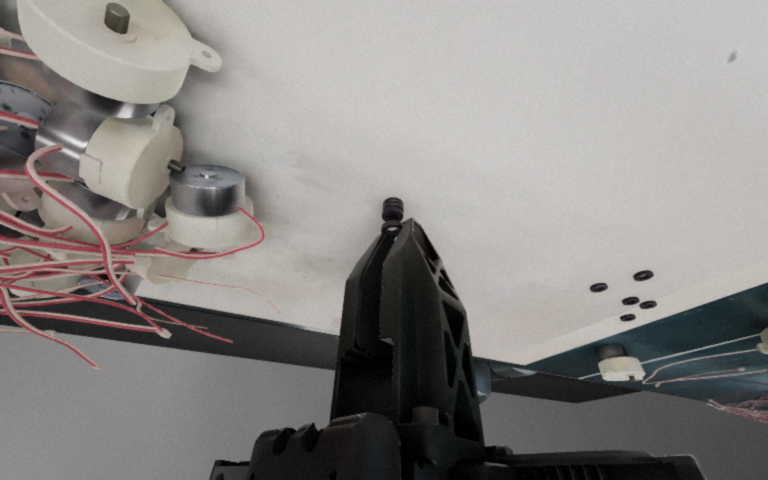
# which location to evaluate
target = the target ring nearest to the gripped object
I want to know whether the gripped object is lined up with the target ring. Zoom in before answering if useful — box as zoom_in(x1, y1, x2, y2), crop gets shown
zoom_in(340, 160, 440, 260)
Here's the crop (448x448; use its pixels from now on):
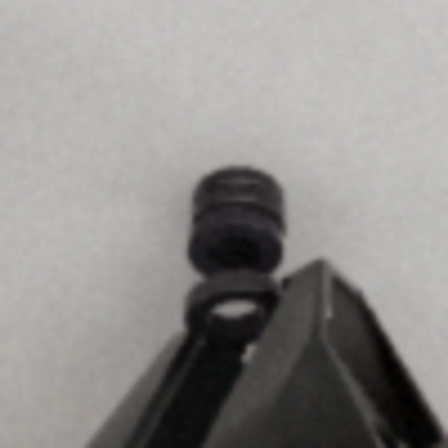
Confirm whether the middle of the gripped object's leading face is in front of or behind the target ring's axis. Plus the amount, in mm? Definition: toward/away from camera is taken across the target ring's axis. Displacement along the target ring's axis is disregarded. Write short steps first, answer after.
Leading end at (234, 300), target ring at (234, 255)
Gap along the axis ≈ 9.5 mm
Pushed straight on, it lands at (235, 223)
Its miss has a component of 31.7 px toward the viewer
Scale that way ≈ 6.98 px/mm
Offset = 31.7 / 6.98 = 4.5 mm
Answer: In front, 4.5 mm
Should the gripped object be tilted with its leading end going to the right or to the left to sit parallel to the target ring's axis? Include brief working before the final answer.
Leading end at (234, 300)
10 mm back along its center line: (245, 392)
If it were straight, that would be at (232, 388)
The difference has a component of 12.2 px to the right
At about 11.48 px/mm, that's 12.2 / 11.48 = 1.1 mm
Its back end leans asin(1.1 / 10) = 6° that way, so its leading end points to the left
Answer: Right
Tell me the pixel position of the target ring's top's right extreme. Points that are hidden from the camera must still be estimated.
(283, 255)
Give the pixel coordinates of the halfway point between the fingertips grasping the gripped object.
(250, 306)
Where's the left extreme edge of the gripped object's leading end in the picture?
(182, 304)
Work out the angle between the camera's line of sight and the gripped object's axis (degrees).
54 deg
